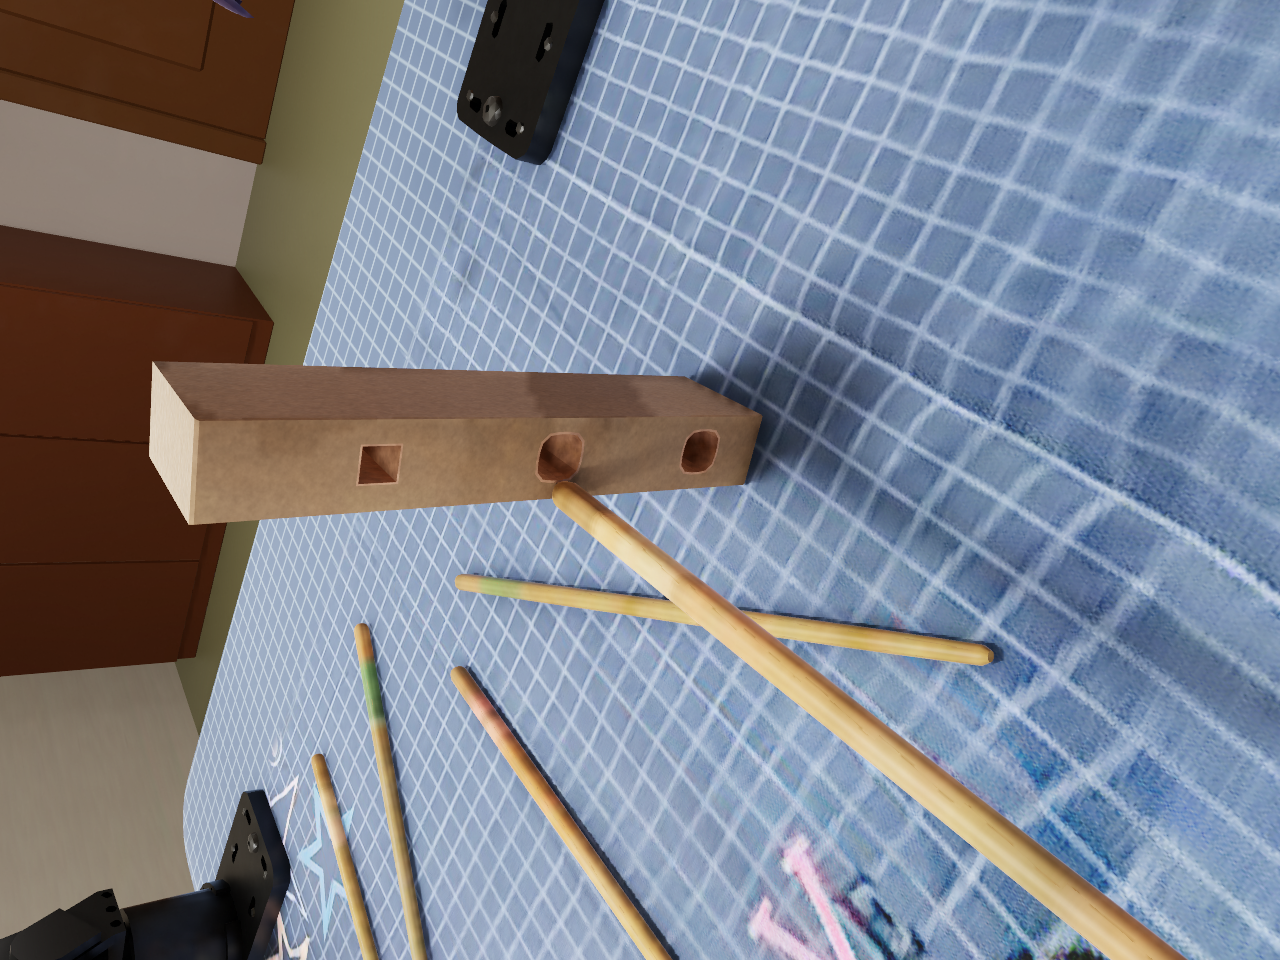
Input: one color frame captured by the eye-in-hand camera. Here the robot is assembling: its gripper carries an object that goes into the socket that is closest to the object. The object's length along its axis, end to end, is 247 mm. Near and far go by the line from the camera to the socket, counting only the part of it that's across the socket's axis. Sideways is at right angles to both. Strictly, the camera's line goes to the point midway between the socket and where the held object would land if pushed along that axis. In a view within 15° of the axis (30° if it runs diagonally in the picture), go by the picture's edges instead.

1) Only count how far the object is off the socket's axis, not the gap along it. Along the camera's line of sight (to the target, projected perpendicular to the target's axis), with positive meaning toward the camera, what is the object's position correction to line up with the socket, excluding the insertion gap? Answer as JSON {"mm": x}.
{"mm": 6}
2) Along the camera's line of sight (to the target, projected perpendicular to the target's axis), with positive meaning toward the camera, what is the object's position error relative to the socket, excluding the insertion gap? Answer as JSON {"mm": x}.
{"mm": -6}
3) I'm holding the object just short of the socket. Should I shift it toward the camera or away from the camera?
I should shift it toward the camera.
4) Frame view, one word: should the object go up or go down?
up
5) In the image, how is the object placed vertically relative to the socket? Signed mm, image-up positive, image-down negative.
-7 mm
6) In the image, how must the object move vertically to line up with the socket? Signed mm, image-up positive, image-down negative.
+7 mm
